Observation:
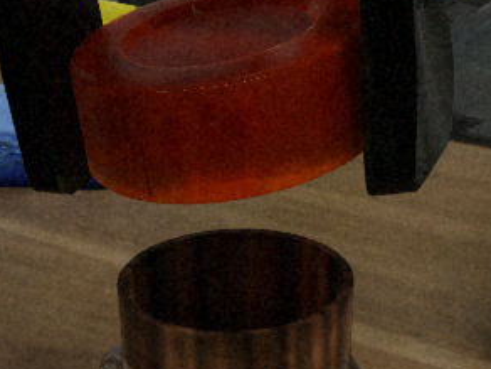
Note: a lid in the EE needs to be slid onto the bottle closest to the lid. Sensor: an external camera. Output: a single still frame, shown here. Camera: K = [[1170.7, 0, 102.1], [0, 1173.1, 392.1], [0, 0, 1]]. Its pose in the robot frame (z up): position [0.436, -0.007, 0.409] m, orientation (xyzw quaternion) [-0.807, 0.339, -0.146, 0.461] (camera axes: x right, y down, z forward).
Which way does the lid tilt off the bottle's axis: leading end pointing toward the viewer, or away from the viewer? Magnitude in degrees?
Away, 3°
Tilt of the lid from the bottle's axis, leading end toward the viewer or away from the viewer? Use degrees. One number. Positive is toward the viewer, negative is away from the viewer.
-3
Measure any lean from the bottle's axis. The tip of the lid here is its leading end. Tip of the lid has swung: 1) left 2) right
2
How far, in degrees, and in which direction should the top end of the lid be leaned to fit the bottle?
7° to the right
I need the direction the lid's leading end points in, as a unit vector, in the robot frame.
[0.12, -0.06, -0.99]
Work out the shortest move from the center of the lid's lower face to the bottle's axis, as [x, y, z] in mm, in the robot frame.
[-1.6, -0.8, 0.0]
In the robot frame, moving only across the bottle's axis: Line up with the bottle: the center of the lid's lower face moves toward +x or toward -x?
-x
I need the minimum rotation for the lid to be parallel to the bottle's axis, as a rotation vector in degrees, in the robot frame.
[4, 7, 0]
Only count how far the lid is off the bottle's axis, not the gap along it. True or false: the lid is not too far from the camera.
False
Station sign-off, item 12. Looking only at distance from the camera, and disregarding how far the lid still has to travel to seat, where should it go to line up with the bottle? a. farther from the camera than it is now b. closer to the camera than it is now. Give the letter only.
b
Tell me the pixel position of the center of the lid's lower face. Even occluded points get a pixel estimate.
(234, 134)
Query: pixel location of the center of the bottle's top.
(234, 277)
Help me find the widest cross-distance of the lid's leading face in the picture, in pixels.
302 px
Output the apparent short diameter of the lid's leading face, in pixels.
119 px
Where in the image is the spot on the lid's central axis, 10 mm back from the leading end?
(224, 70)
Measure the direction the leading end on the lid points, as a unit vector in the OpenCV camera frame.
[0.21, 0.81, 0.55]
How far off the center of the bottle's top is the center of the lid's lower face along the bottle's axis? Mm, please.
23 mm
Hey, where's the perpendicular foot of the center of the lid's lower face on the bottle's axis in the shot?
(231, 139)
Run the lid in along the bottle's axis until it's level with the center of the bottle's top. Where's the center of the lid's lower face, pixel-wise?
(237, 272)
